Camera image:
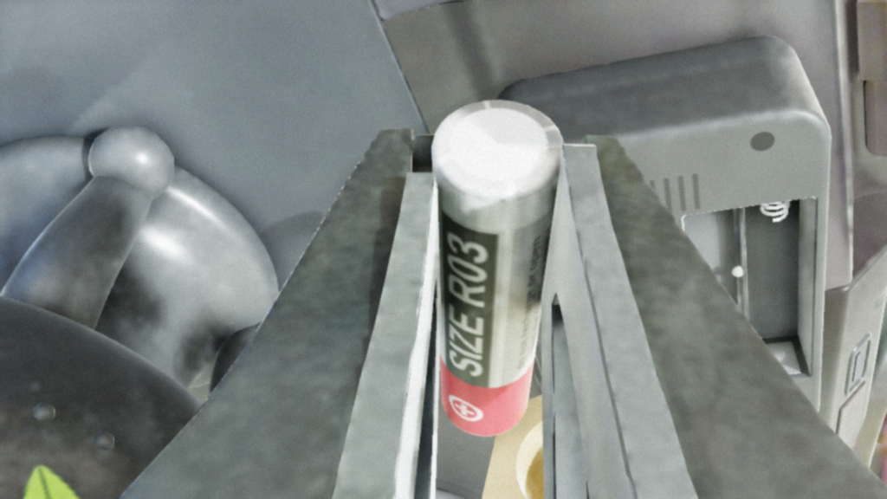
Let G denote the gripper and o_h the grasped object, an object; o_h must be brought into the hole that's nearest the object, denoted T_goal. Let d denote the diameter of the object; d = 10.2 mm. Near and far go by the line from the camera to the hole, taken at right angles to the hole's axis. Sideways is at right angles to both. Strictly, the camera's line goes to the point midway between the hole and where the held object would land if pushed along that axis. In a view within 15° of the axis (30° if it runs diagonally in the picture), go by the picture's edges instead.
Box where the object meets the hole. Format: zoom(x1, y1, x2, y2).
zoom(260, 69, 690, 499)
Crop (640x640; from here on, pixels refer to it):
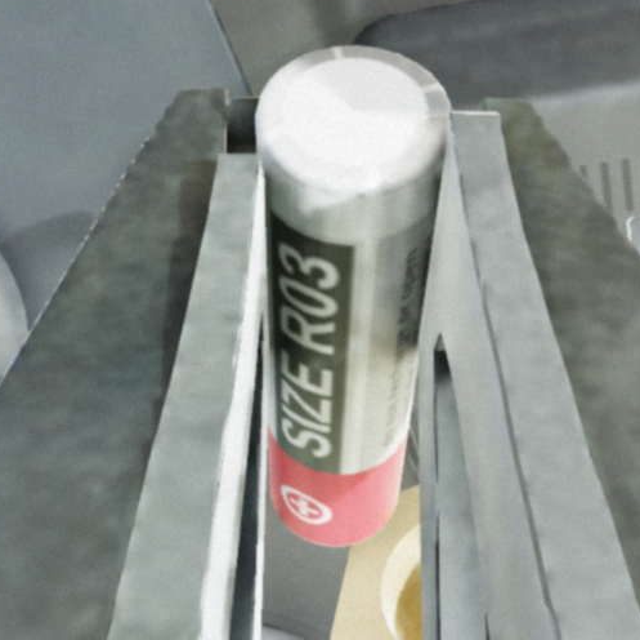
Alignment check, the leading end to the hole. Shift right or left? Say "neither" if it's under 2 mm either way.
Right
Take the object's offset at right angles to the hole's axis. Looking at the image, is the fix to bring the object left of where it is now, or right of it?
The fix is to bring it right.
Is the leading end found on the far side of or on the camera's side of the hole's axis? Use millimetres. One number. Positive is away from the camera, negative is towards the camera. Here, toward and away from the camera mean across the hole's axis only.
8.2
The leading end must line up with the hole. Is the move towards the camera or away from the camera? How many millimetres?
8.2 mm towards
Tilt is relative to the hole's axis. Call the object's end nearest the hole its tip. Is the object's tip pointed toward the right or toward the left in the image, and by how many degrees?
Toward the left, 14°
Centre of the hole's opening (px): (463, 588)
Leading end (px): (333, 495)
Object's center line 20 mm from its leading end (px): (340, 363)
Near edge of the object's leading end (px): (358, 549)
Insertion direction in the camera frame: [0.28, 0.56, 0.78]
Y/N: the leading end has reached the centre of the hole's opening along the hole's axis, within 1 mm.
No
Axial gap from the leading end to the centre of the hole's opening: 8.7 mm
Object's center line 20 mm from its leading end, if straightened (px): (262, 371)
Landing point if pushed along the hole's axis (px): (358, 538)
